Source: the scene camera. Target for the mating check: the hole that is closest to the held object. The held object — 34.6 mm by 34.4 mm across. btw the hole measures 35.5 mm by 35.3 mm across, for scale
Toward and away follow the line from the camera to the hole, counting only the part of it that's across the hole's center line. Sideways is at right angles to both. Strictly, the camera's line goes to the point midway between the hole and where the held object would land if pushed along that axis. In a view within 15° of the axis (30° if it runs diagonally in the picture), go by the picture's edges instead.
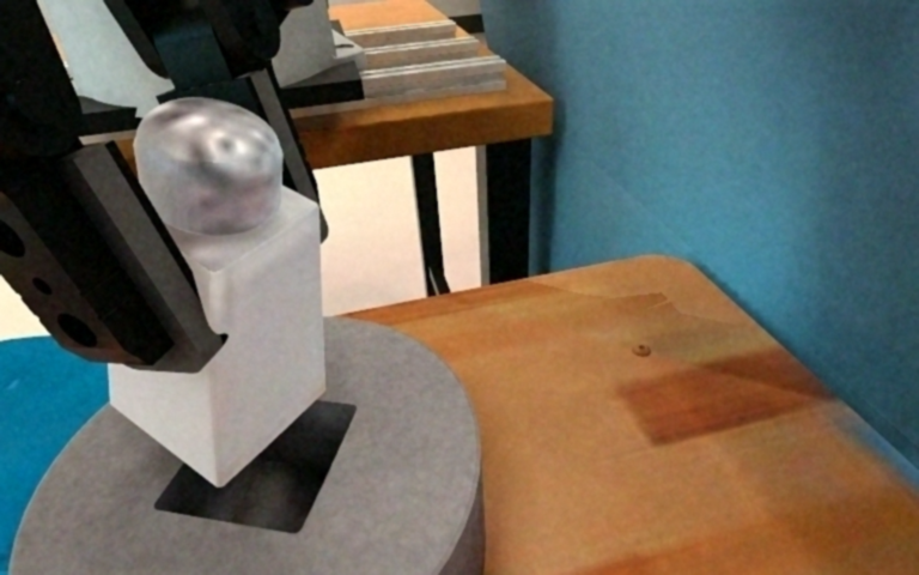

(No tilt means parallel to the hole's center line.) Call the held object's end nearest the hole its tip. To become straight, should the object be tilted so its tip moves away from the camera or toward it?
It should be tilted so its tip moves toward the camera.
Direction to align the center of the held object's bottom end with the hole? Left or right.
right
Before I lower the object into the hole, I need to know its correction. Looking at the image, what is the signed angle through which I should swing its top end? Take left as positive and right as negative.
11.3°
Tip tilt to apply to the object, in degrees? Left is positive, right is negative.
-11.3°
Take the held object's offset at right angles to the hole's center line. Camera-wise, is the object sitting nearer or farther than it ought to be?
farther
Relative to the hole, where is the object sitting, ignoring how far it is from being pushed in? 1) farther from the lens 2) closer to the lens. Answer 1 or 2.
1
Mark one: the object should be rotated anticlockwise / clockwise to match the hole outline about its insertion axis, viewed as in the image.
anticlockwise
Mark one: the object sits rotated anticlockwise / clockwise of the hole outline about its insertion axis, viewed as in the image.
clockwise
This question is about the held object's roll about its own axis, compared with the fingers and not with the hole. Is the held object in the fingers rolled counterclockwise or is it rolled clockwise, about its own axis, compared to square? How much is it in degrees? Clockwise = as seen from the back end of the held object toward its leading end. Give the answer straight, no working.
clockwise, 12.0 degrees
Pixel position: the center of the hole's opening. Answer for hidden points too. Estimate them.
[263, 452]
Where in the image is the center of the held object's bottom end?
[224, 397]
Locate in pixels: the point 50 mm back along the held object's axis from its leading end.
[215, 233]
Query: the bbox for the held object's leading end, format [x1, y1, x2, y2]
[107, 323, 327, 492]
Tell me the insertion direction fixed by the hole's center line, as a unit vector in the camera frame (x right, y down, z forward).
[0.06, 0.81, 0.59]
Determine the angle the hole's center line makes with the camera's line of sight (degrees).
42.6 degrees
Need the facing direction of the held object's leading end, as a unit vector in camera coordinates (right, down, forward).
[-0.24, 0.73, 0.64]
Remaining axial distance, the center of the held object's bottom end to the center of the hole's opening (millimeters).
10 mm
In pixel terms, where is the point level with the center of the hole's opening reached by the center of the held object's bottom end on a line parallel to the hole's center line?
[237, 424]
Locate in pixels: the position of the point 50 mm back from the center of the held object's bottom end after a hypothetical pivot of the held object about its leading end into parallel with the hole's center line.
[141, 213]
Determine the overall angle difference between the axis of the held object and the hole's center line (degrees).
18.2 degrees
